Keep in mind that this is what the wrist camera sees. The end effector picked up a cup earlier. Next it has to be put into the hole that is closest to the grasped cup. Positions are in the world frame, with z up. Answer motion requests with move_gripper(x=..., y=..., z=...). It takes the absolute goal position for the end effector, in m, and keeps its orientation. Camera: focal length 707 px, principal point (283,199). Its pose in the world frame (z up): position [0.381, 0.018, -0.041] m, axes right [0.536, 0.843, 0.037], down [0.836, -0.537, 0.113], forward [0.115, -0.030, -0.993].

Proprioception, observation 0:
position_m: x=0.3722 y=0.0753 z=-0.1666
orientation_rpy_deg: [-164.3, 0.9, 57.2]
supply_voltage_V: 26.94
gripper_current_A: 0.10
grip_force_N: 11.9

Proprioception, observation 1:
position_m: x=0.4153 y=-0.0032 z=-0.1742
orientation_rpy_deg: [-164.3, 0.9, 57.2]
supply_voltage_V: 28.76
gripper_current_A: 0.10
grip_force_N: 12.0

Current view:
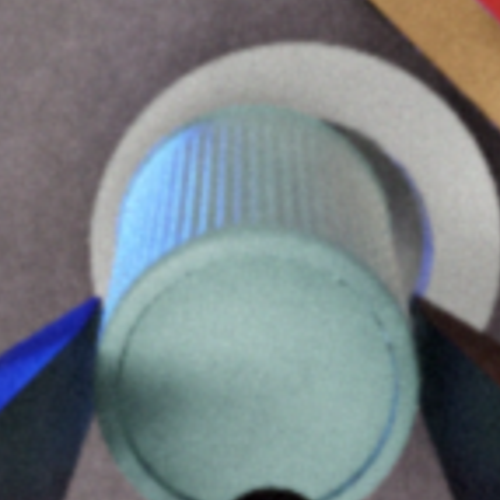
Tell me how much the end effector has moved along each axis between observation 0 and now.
x=0.0431 y=-0.0785 z=-0.0076
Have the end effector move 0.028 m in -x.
move_gripper(x=0.3873, y=-0.0032, z=-0.1742)
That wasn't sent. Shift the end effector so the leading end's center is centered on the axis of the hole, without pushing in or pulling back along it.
move_gripper(x=0.4270, y=0.0060, z=-0.1742)
